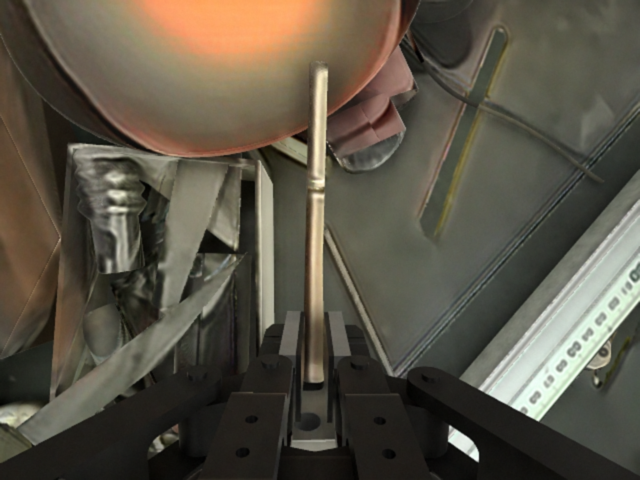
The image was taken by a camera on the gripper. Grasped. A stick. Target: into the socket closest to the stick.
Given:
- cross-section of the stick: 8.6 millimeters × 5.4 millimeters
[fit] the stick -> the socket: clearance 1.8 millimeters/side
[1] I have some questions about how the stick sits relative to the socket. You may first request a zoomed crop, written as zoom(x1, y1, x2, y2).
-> zoom(260, 290, 380, 410)
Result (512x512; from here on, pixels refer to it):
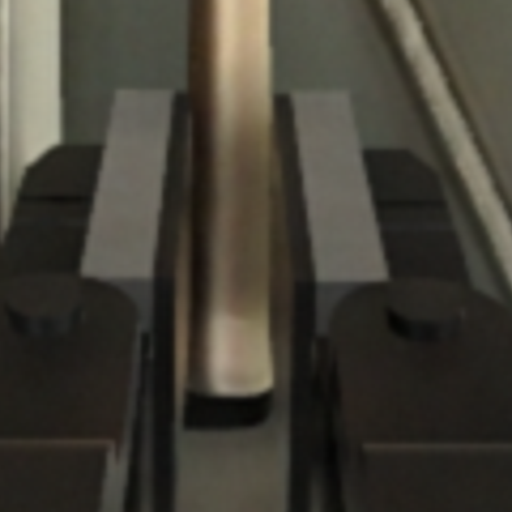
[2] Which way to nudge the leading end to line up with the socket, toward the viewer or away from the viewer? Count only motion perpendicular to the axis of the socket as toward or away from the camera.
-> away
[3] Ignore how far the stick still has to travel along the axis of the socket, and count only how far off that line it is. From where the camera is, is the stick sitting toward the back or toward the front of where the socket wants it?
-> front
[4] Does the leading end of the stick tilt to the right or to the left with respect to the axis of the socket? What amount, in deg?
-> left, 1 degree
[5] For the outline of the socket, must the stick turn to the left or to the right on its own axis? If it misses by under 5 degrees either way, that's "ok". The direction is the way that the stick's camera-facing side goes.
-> ok
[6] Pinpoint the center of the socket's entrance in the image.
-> (207, 399)
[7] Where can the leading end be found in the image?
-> (228, 382)
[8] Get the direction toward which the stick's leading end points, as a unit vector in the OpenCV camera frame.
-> [-0.02, 0.97, 0.24]
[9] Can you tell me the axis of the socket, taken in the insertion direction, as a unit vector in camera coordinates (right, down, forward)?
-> [0.01, 0.96, 0.28]
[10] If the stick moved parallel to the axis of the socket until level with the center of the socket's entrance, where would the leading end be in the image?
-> (228, 411)
